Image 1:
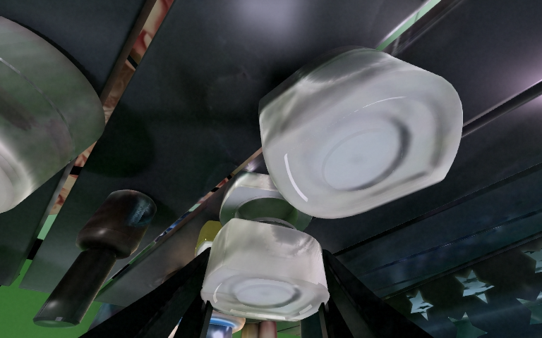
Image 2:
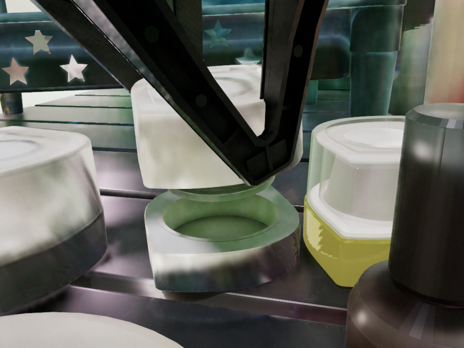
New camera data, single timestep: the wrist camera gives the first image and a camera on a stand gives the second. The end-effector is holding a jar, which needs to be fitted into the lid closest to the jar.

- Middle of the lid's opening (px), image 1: (266, 219)
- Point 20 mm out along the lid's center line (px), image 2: (218, 153)

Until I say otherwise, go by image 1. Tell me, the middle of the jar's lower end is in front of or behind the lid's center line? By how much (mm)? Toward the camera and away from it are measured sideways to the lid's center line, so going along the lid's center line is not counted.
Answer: 0.1 mm behind

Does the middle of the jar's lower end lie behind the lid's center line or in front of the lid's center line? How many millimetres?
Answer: 0.1 mm behind
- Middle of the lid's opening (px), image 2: (220, 210)

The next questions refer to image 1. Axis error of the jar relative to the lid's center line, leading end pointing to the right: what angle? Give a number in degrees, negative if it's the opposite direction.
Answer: 3.8

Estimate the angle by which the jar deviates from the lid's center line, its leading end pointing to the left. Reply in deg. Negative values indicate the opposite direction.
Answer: -3.8
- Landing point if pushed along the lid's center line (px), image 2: (221, 211)
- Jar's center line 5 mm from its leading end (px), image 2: (218, 161)
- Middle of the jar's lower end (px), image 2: (219, 175)
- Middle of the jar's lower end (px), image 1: (266, 238)

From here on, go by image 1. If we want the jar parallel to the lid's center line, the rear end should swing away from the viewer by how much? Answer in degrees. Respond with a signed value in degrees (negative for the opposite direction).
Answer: 4.0

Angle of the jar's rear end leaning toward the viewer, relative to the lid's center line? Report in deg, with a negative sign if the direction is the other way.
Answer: 4.0
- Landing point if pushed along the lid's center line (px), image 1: (265, 219)
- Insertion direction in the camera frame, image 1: [-0.05, -0.64, 0.77]
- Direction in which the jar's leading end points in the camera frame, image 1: [0.01, -0.58, 0.81]
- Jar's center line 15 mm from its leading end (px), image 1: (265, 265)
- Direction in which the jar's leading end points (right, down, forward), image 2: [0.05, 0.91, 0.42]
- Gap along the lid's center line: 12.6 mm
